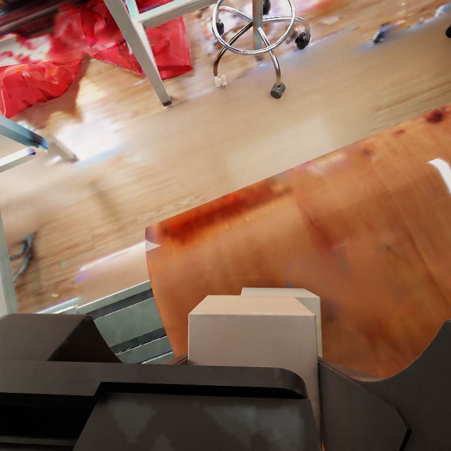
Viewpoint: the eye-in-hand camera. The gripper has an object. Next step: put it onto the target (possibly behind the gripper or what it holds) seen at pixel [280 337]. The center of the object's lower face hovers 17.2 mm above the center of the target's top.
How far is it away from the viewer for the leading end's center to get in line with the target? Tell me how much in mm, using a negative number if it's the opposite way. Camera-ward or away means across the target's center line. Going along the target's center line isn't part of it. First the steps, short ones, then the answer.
Leading end at (250,339), target at (280,337)
Gap along the axis ≈ 17.2 mm
Pushed straight on, it lands at (250,332)
Its miss has a component of 10.1 px toward the viewer
Scale that way ≈ 1.43 px/mm
Offset = 10.1 / 1.43 = 7.1 mm
Answer: 7.1
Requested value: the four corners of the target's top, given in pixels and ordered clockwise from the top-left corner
(240,295), (320,296), (324,382), (240,378)
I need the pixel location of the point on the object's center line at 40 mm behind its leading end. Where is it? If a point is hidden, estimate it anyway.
(251,363)
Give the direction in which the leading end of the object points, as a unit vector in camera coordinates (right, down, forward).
[0.08, 0.12, 0.99]
